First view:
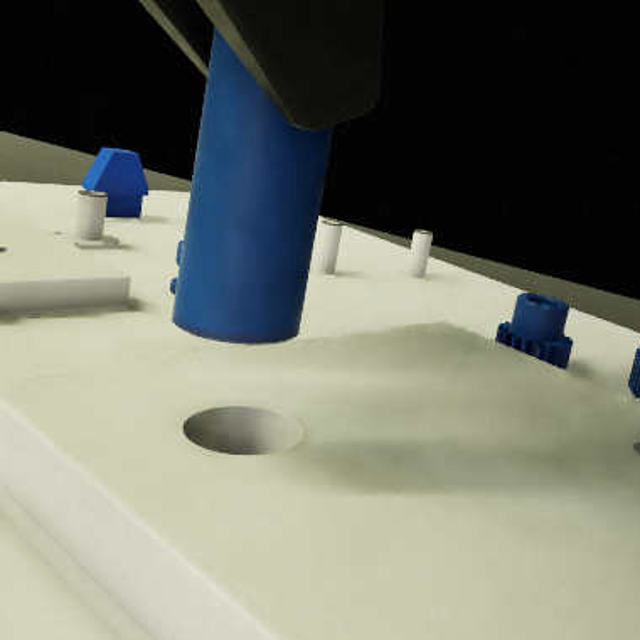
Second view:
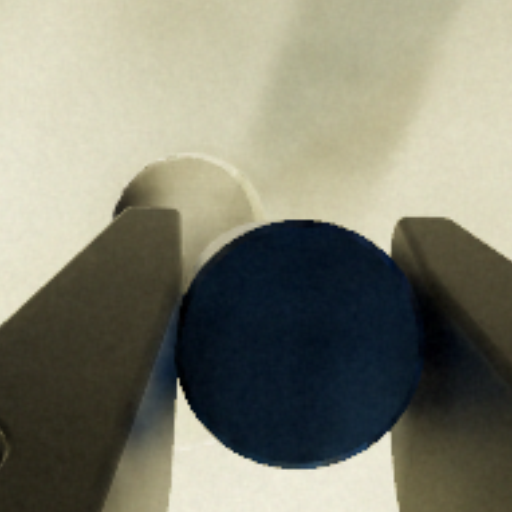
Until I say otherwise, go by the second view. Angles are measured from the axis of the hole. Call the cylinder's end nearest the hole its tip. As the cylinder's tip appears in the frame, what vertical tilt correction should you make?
Tip tilted up
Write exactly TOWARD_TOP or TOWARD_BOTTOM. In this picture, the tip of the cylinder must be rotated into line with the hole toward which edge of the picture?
TOWARD_TOP
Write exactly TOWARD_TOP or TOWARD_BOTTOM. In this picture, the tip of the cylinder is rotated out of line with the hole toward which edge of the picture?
TOWARD_BOTTOM
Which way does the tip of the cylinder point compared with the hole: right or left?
Right
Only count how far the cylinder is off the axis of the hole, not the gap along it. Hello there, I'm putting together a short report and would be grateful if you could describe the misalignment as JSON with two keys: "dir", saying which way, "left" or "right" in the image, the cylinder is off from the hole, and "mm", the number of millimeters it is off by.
{"dir": "right", "mm": 6.8}
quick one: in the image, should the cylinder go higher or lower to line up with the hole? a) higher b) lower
a
